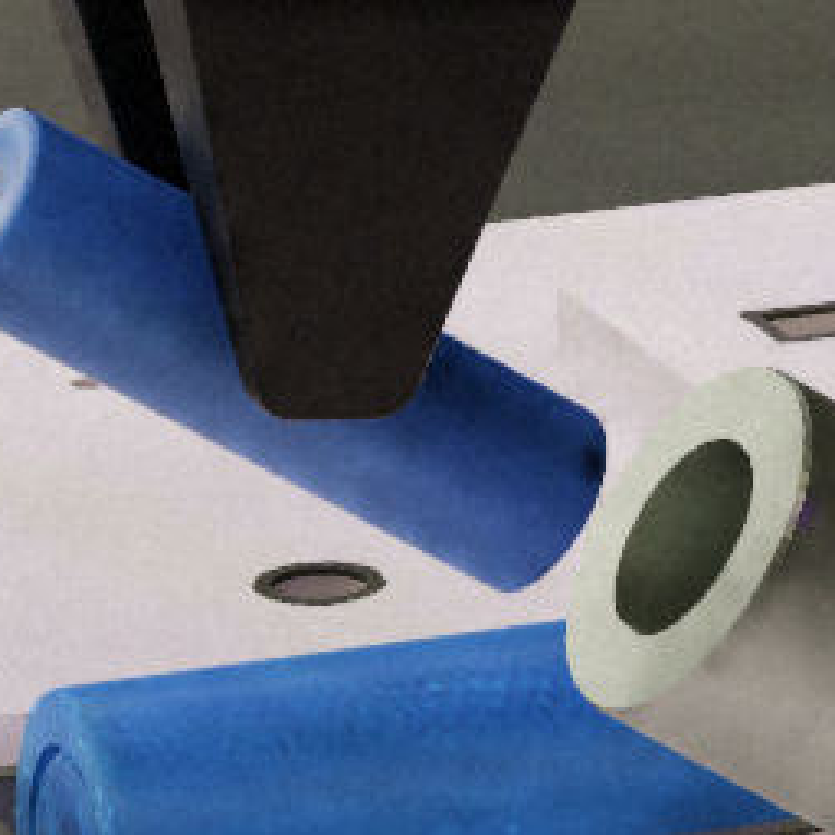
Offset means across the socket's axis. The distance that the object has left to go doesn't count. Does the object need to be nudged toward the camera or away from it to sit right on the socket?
Away from it
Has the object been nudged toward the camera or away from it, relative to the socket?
Toward it
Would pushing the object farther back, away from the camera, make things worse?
No
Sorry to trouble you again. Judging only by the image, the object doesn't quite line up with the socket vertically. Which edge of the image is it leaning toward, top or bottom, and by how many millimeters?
Bottom, 3 mm
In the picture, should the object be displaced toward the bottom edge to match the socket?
No
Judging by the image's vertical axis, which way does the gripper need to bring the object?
Up
